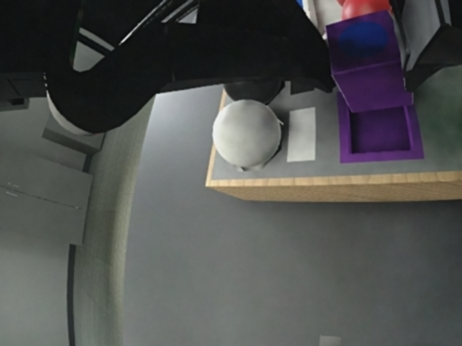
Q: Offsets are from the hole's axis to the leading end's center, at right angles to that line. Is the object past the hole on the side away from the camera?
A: Yes

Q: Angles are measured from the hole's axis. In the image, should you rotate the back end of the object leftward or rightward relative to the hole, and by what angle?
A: Rightward, 5°

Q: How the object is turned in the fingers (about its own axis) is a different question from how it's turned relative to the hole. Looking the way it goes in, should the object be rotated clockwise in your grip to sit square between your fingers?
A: Yes

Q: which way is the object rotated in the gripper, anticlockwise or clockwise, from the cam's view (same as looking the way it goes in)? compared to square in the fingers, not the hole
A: anticlockwise

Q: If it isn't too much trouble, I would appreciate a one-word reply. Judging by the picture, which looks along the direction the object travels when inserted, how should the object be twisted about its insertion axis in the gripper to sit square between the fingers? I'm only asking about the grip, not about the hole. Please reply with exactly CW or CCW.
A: CW

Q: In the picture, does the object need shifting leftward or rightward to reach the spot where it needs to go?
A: It needs shifting leftward.

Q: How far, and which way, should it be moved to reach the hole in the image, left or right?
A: 2 mm left

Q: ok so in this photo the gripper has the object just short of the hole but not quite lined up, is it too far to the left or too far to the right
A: too far to the right
